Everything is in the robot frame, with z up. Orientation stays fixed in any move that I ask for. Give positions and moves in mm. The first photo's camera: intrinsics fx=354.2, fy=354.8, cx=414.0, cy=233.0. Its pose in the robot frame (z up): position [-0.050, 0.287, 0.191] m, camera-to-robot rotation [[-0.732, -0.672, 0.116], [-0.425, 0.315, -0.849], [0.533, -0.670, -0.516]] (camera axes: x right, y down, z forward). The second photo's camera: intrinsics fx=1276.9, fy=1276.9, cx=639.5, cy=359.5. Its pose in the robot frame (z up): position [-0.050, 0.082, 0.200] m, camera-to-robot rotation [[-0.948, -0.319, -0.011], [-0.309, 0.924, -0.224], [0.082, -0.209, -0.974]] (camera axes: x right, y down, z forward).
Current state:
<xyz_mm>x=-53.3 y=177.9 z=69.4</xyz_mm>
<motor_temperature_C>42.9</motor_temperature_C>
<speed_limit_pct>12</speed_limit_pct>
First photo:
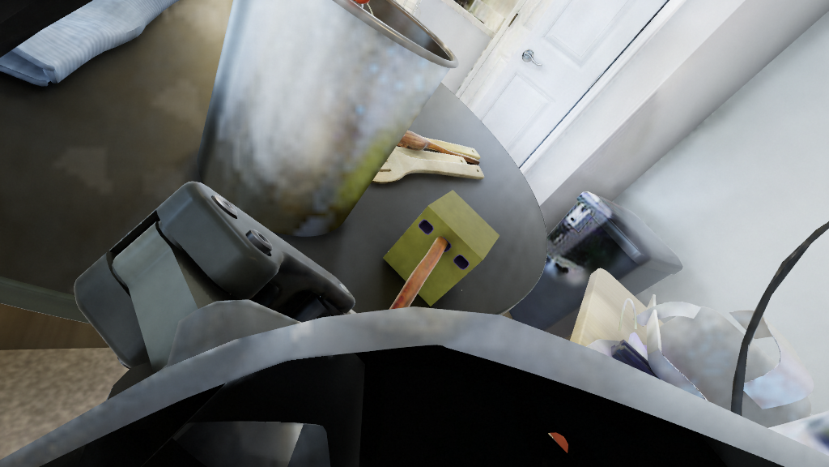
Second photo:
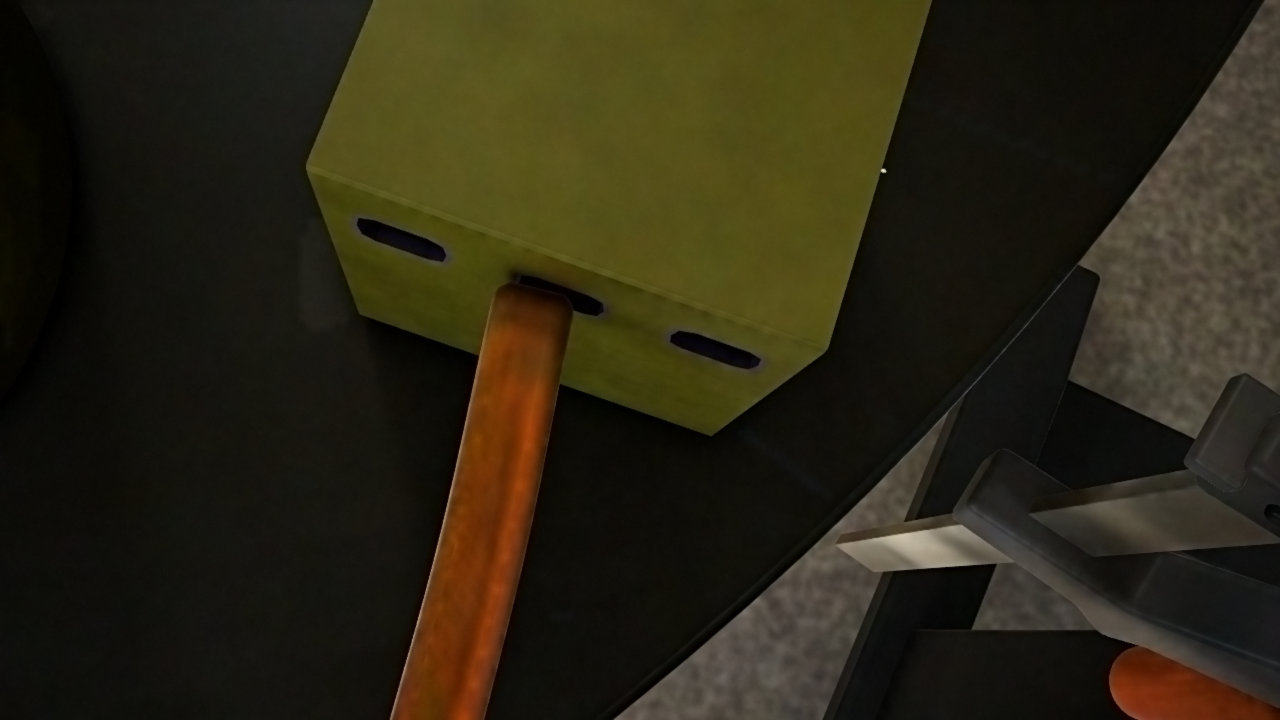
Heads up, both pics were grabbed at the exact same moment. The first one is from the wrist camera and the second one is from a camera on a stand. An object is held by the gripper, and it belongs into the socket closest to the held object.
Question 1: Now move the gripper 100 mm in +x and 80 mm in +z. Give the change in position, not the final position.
x=100.0 y=0.0 z=80.0
